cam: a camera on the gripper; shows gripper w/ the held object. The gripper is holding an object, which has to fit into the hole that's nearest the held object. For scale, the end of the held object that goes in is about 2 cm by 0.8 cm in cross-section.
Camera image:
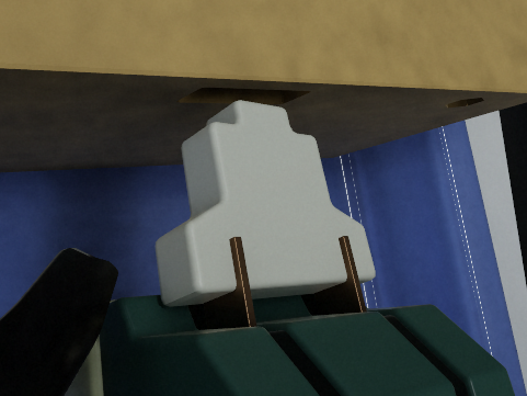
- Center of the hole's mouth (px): (245, 96)
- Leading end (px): (245, 113)
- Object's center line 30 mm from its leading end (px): (286, 323)
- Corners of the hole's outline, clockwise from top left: (174, 102), (202, 87), (312, 91), (281, 104)
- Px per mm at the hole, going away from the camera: 1.4
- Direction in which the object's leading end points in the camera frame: [-0.20, -0.88, 0.43]
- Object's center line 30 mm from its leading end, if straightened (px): (271, 326)
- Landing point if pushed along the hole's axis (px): (242, 84)
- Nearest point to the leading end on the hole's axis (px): (248, 123)
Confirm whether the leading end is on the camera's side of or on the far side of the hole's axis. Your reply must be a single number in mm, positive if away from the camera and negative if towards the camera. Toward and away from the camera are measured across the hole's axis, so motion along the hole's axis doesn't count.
-8.6
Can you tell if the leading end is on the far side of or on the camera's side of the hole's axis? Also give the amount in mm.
Camera's side, 8.6 mm
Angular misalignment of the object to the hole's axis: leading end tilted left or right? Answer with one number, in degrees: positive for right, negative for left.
-4
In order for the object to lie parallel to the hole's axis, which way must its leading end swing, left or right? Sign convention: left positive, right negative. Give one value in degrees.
-4
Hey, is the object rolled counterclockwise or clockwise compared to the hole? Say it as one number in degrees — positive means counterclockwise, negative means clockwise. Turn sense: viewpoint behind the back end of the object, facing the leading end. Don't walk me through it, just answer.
-8
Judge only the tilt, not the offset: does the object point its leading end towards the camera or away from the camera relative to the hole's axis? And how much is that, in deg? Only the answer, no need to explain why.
Away, 12 degrees
